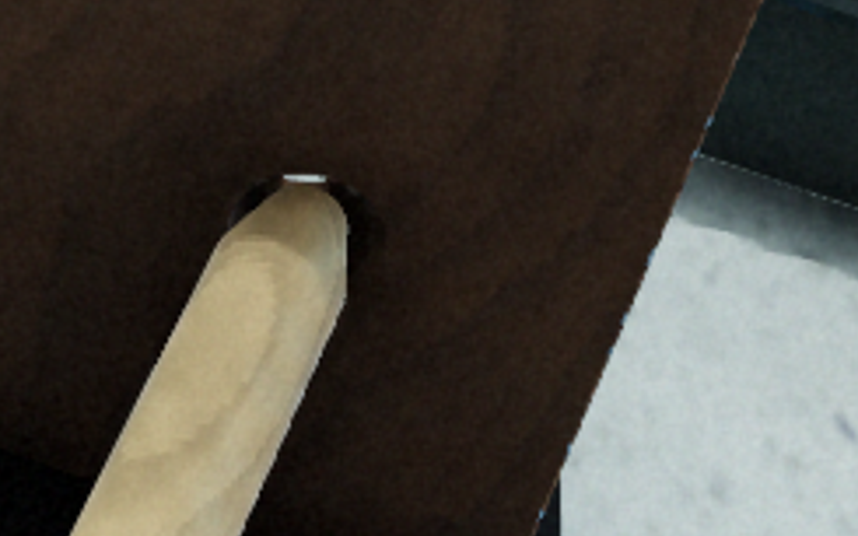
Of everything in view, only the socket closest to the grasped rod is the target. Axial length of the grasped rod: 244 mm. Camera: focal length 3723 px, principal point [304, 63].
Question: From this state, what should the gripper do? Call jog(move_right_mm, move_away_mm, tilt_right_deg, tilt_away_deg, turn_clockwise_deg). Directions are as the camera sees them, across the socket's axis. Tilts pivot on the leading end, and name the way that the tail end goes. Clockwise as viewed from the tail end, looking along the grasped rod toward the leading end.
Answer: jog(-0.2, 3.1, 13, 3, 0)
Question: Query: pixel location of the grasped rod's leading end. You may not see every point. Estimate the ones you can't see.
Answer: [306, 220]
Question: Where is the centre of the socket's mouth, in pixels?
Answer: [301, 239]
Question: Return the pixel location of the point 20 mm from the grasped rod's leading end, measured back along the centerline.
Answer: [208, 425]
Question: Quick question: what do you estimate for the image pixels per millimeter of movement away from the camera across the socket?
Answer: 13.0
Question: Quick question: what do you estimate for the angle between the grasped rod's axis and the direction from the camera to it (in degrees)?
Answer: 38°
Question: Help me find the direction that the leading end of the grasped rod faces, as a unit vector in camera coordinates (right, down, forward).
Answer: [0.27, -0.52, 0.81]
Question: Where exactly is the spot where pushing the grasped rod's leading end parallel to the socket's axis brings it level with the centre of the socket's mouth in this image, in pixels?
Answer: [307, 198]
